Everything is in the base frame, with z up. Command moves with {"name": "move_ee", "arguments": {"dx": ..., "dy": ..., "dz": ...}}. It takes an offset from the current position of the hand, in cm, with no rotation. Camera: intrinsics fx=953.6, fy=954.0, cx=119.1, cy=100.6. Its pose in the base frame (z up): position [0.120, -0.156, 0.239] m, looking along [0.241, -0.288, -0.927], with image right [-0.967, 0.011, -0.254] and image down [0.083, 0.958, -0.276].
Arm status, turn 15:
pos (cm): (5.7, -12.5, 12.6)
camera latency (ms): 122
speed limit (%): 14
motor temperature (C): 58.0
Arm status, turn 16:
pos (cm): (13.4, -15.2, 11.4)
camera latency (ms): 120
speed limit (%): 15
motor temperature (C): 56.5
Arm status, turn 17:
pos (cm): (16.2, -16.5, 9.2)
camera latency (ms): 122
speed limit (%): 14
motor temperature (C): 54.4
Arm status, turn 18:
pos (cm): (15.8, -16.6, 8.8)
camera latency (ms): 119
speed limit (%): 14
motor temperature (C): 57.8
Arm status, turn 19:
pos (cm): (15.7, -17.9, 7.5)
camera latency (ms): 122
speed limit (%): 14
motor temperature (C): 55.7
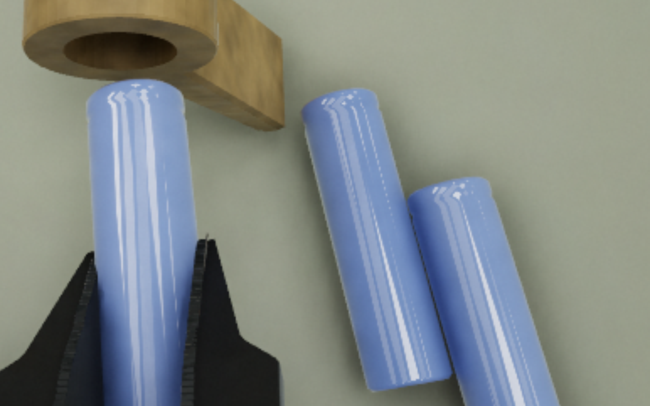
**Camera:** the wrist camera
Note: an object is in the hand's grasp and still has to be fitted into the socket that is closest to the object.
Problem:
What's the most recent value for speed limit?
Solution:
14%
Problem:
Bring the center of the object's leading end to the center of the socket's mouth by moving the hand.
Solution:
{"name": "move_ee", "arguments": {"dx": 0.3, "dy": -0.9, "dz": -0.1}}
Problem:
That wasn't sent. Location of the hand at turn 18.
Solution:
(15.8, -16.6, 8.8)
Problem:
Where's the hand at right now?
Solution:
(15.7, -17.9, 7.5)
